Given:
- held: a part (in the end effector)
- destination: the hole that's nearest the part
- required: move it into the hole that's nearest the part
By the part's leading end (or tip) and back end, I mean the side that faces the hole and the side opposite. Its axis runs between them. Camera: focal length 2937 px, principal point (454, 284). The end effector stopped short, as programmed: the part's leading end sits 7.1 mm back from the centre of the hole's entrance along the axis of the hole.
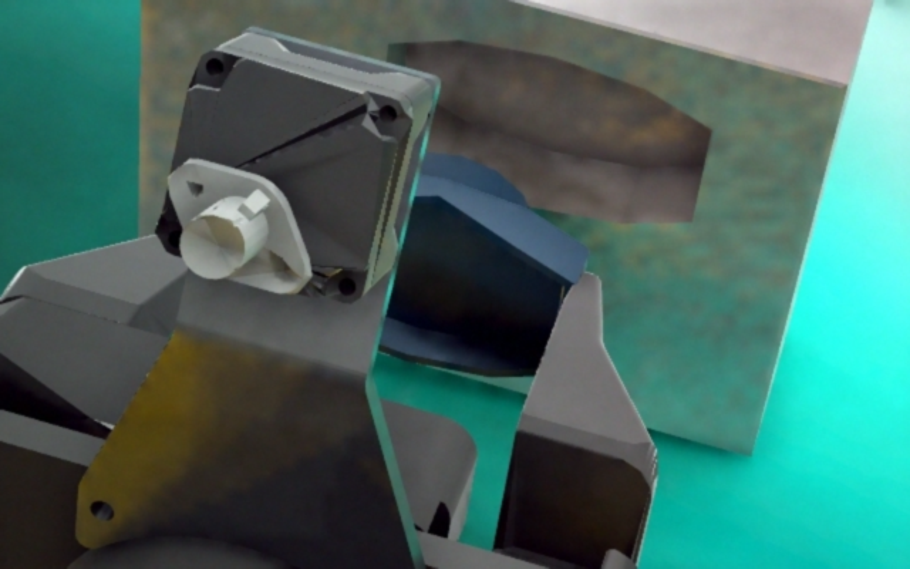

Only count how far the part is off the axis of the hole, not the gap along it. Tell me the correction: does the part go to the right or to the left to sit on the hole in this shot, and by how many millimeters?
To the right, 9 millimeters

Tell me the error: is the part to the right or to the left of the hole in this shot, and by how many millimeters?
To the left, 9 millimeters

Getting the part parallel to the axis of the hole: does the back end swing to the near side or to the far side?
far side

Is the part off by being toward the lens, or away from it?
Away from the lens, 17 mm.

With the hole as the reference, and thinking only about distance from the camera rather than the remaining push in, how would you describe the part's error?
Further from the camera than the target

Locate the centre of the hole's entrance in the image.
(541, 133)

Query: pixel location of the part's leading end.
(455, 207)

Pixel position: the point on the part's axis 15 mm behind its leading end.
(431, 259)

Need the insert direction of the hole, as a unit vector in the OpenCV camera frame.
[0.28, -0.70, 0.66]

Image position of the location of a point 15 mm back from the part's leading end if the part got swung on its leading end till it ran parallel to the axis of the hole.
(429, 269)

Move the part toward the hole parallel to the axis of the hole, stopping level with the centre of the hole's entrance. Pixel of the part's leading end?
(466, 178)

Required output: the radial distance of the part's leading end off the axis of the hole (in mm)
19
